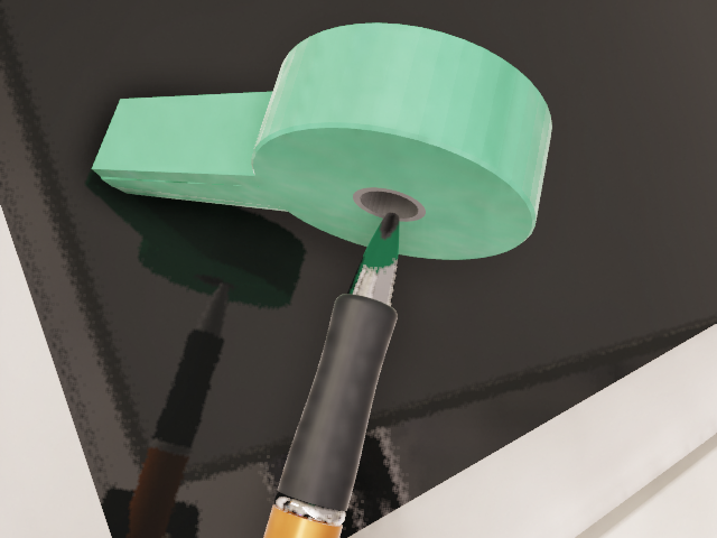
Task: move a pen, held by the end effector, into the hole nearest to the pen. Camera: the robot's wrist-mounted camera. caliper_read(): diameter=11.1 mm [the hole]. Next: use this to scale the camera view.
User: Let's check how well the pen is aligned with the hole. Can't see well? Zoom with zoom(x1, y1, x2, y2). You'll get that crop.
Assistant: zoom(310, 180, 540, 410)
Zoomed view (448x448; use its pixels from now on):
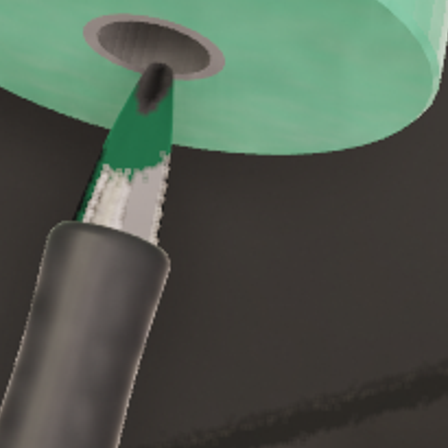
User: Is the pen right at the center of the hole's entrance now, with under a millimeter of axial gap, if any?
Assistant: yes
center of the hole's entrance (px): (153, 48)
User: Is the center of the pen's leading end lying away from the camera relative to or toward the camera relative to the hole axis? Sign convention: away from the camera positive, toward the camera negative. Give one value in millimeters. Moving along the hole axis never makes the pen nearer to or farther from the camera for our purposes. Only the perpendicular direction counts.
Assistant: 3.4
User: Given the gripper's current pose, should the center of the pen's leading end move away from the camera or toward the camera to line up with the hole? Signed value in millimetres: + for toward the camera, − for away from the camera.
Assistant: 3.4
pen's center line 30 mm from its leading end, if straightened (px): (87, 365)
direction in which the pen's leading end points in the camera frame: [0.27, -0.93, 0.26]
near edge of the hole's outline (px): (159, 24)
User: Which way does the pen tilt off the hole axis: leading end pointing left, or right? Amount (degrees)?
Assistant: right, 1.7°
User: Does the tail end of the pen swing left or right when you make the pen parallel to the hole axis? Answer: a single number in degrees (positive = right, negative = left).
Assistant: 1.7
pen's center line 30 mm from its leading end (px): (77, 364)
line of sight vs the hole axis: 66.8°
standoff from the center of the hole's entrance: 0.3 mm
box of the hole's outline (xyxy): [97, 21, 210, 73]
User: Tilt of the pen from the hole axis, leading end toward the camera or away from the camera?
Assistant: toward
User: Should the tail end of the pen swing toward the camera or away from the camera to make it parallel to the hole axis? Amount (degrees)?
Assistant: toward, 1.8°
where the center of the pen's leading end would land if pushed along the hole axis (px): (161, 64)
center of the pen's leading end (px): (161, 67)
